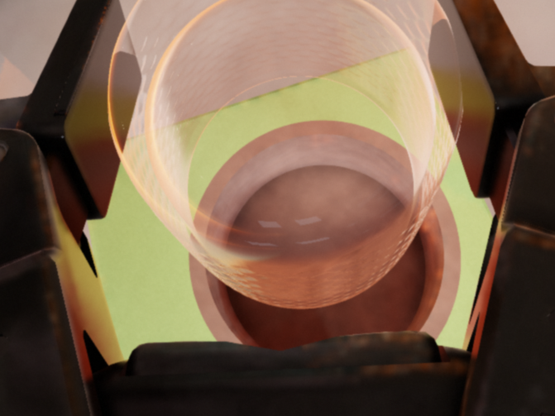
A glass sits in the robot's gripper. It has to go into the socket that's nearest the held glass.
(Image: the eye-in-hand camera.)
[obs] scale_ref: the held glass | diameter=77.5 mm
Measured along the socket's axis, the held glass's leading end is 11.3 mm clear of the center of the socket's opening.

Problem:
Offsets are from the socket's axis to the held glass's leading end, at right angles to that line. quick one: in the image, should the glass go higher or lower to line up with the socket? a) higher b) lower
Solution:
b
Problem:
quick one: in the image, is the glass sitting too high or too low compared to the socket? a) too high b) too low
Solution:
a
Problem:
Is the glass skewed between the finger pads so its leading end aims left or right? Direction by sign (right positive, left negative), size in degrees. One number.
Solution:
0
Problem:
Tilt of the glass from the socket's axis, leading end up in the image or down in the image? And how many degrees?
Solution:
3° up
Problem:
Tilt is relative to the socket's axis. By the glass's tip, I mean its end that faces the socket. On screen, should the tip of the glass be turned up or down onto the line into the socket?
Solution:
down
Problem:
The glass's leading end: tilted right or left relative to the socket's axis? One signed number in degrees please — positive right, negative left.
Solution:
-1
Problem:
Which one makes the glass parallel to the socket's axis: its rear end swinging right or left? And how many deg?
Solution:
1° left
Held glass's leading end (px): [299, 181]
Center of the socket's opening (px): [322, 246]
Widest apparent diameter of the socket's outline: 244 px
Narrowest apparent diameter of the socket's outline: 238 px
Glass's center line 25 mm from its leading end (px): [296, 164]
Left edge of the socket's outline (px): [204, 247]
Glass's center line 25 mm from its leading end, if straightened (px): [295, 158]
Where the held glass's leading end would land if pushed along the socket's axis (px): [301, 190]
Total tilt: 4°
